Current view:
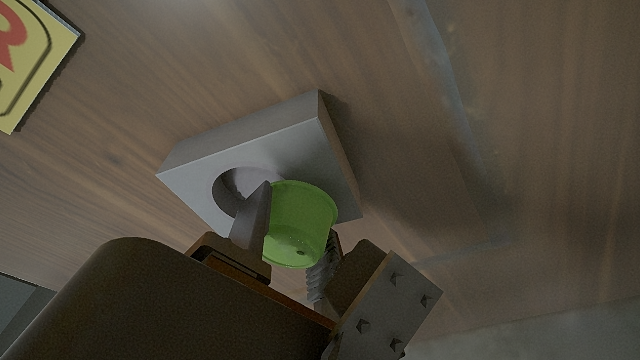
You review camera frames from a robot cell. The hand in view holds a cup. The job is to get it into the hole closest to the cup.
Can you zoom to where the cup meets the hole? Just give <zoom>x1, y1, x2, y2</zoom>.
<zoom>170, 80, 430, 340</zoom>
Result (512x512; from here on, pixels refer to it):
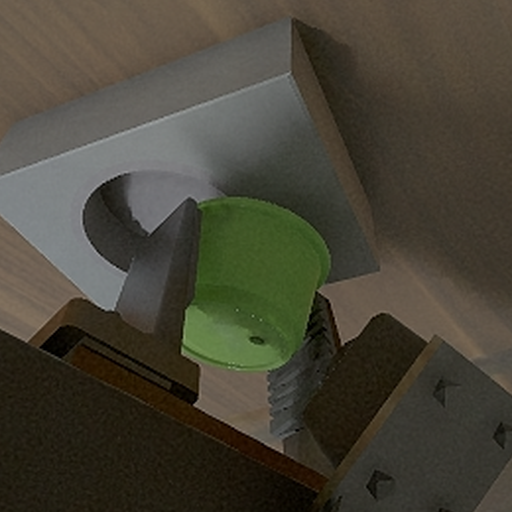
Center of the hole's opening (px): (166, 232)
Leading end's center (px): (251, 251)
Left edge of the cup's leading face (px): (174, 230)
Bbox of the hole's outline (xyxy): [82, 170, 247, 283]
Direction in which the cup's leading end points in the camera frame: [0.17, -0.71, 0.68]
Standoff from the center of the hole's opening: 7.7 mm
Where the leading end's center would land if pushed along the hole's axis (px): (253, 233)

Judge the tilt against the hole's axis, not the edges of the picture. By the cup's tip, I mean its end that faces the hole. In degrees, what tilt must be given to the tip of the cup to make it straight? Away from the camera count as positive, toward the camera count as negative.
+6°

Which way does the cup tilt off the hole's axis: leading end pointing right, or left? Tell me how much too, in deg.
9 deg right

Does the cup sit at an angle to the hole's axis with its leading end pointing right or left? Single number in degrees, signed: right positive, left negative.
9
